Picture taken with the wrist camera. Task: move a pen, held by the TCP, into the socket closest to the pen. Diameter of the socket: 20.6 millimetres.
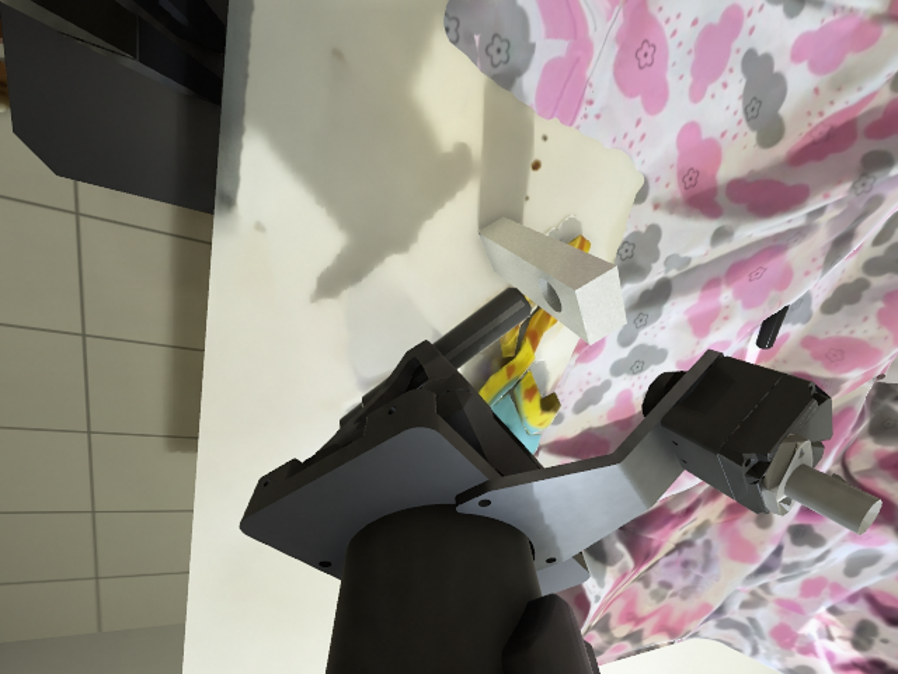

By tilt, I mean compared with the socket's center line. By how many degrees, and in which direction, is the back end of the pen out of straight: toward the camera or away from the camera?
8°, away from the camera
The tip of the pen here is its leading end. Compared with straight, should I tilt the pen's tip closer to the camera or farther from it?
Farther from the camera.
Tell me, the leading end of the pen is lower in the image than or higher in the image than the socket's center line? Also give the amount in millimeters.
higher, 6.0 mm
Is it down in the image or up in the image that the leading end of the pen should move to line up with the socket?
down
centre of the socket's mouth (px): (549, 295)
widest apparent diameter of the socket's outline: 39 px
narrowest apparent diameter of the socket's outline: 13 px
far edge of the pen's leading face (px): (521, 298)
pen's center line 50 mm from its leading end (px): (447, 354)
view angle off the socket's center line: 71°
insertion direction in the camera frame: [0.86, -0.51, 0.03]
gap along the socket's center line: 12.7 mm
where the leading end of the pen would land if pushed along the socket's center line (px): (544, 285)
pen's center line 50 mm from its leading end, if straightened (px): (441, 346)
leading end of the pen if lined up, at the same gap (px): (529, 307)
